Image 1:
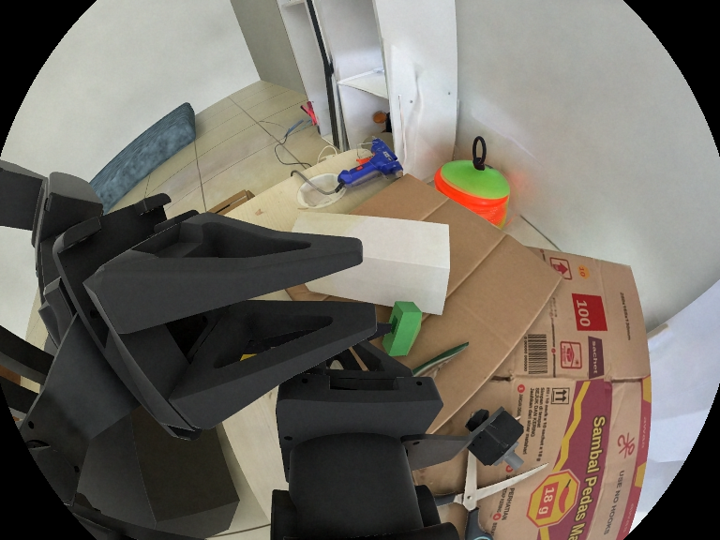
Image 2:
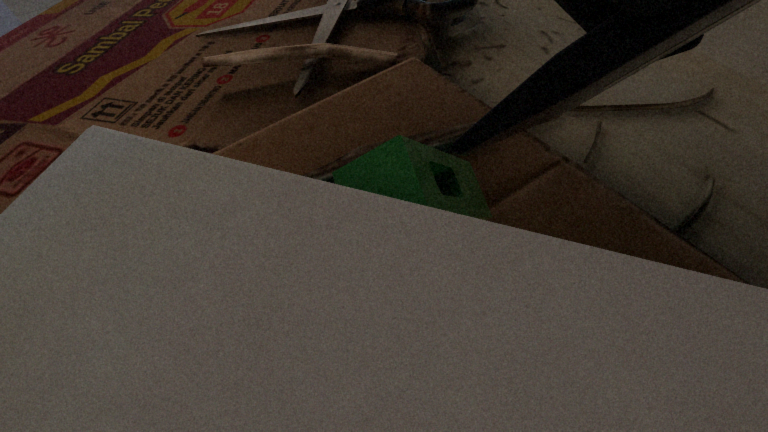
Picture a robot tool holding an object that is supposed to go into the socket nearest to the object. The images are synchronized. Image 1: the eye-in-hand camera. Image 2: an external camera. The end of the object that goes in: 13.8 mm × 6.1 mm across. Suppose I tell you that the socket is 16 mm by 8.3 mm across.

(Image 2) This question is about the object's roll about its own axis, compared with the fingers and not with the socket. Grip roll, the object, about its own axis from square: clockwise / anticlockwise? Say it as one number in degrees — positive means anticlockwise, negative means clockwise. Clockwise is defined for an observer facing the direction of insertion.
8
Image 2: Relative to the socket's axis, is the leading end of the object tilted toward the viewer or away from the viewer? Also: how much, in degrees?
toward, 5°
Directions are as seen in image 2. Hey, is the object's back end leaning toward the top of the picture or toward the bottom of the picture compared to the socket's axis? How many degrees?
up, 5°
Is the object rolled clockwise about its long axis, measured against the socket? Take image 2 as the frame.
no
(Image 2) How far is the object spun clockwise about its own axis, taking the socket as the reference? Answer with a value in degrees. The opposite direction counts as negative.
-6
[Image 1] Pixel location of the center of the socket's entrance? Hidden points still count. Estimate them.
[393, 324]
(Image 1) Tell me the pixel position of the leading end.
[391, 327]
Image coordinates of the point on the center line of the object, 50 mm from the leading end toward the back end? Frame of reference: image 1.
[333, 335]
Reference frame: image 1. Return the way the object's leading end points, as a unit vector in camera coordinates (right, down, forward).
[0.91, -0.02, 0.40]
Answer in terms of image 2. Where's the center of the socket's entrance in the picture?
[447, 180]
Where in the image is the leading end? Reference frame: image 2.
[456, 151]
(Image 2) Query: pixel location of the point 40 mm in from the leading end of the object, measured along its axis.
[632, 41]
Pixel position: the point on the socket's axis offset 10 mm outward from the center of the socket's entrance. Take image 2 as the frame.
[486, 161]
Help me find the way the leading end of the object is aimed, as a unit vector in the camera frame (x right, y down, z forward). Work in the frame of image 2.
[-0.80, 0.48, 0.36]
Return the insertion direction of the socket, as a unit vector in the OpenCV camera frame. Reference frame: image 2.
[-0.81, 0.38, 0.44]
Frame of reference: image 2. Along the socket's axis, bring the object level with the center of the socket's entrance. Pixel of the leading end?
[438, 160]
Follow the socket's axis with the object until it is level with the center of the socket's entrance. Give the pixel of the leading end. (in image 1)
[396, 327]
